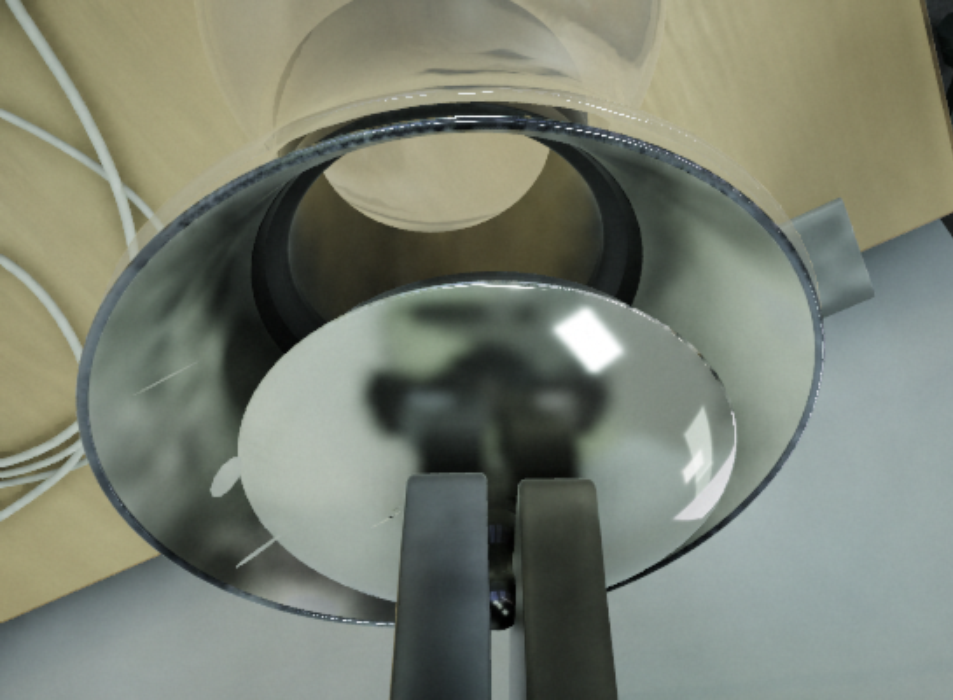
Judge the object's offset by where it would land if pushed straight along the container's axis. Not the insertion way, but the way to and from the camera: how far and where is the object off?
4.0 mm too close to the camera
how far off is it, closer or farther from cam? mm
closer, 4.0 mm
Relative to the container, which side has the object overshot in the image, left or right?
Right
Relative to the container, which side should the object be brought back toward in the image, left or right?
Left
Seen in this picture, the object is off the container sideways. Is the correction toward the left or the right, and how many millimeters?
Toward the left, 1.8 mm
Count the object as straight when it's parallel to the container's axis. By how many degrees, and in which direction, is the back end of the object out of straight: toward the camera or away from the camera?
2°, toward the camera
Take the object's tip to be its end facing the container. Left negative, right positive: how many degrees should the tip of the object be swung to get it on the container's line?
-4°
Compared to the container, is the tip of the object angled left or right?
Right.
